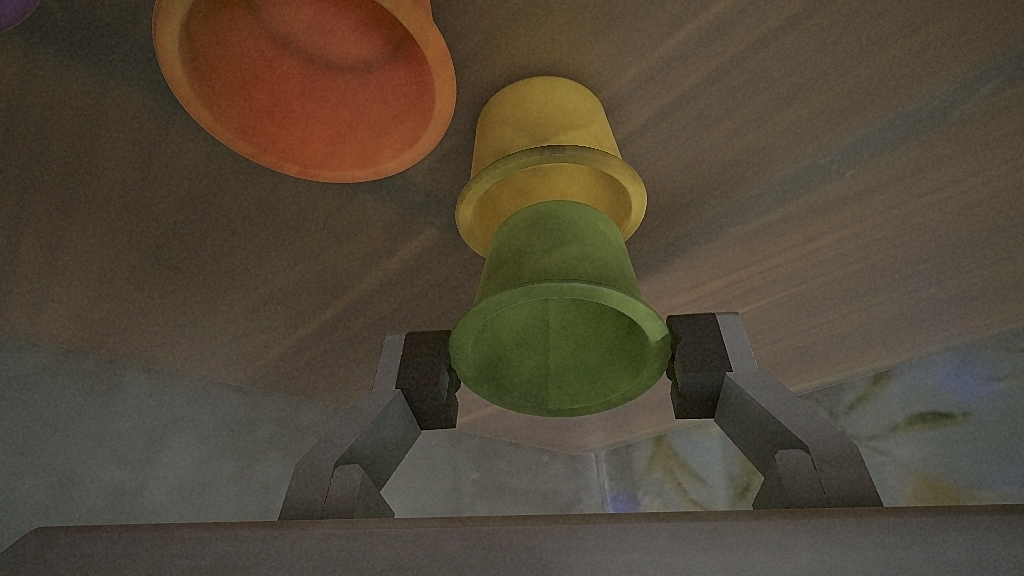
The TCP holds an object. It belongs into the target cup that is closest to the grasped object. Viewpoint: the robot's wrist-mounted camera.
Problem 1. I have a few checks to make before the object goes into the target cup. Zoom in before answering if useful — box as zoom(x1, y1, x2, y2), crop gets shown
zoom(310, 10, 740, 440)
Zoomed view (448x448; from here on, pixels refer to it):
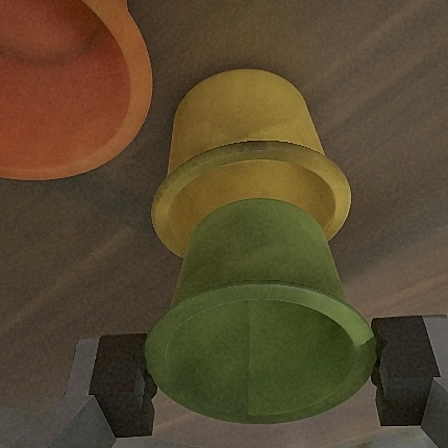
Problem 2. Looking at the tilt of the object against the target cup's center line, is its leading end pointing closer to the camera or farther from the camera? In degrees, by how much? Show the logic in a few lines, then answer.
If it were straight, the object would be seen about 56° from end-on
It's seen about 42° from end-on
Its tail end leans 56 - 42 = 14° closer to the camera, so its leading end points farther from the camera
Answer: 14° farther
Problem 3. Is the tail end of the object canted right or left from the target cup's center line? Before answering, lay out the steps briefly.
Leading end at (256, 251)
30 mm back along its center line: (258, 339)
If it were straight, that would be at (268, 355)
The difference has a component of 8.0 px left
At about 4.32 px/mm, that's 8.0 / 4.32 = 1.9 mm
Its tail end leans asin(1.9 / 30) = 4° that way, so its leading end points right
Answer: left
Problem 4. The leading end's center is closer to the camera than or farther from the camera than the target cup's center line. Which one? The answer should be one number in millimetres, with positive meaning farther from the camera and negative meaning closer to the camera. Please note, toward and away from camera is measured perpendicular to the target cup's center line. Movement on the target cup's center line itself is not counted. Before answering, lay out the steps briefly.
Leading end at (256, 251), target cup at (251, 219)
Gap along the axis ≈ 13.3 mm
Pushed straight in, it lands at (252, 211)
Its miss has a component of 7.9 px closer to the camera
Scale that way ≈ 2.21 px/mm
Offset = 7.9 / 2.21 = 3.6 mm
Answer: -3.6
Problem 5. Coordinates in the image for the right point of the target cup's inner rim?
(335, 209)
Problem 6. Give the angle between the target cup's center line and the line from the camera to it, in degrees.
53
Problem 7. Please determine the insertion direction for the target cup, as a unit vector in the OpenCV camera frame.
[-0.05, -0.86, 0.51]
